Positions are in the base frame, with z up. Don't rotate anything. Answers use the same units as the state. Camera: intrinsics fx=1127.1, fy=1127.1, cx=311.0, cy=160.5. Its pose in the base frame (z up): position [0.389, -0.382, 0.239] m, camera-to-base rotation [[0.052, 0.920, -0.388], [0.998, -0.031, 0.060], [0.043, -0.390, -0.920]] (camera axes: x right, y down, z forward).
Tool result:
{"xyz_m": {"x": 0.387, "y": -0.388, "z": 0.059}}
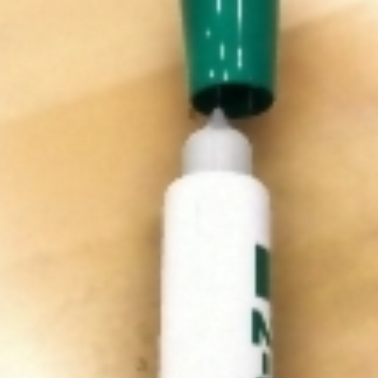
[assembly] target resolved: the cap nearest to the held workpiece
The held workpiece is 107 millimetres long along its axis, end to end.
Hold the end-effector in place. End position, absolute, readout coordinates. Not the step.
{"x": 0.387, "y": -0.388, "z": 0.059}
